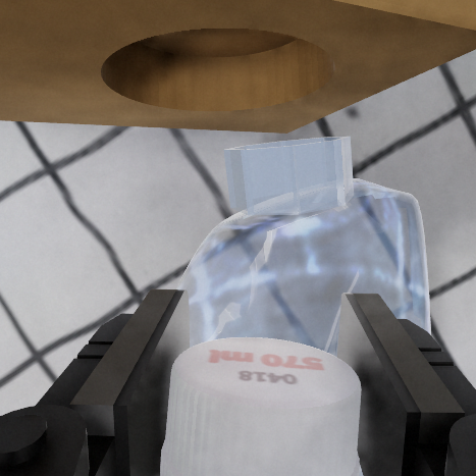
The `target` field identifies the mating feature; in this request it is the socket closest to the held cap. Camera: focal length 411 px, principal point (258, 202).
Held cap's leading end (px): (266, 363)
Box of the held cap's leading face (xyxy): [172, 335, 361, 406]
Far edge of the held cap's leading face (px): (262, 335)
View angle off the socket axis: 71°
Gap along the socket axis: 43.9 mm
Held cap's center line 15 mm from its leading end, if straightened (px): (271, 455)
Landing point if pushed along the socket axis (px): (252, 103)
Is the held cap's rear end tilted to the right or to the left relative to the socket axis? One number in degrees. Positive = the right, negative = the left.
-8
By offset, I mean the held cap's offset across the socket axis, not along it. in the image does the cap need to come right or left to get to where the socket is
left
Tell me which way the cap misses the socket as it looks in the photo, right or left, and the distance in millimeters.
Right, 4.7 millimeters
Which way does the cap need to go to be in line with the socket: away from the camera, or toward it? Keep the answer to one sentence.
It needs to go toward the camera.
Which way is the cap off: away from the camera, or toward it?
away
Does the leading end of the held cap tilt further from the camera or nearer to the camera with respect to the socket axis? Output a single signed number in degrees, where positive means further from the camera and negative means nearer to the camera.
-1
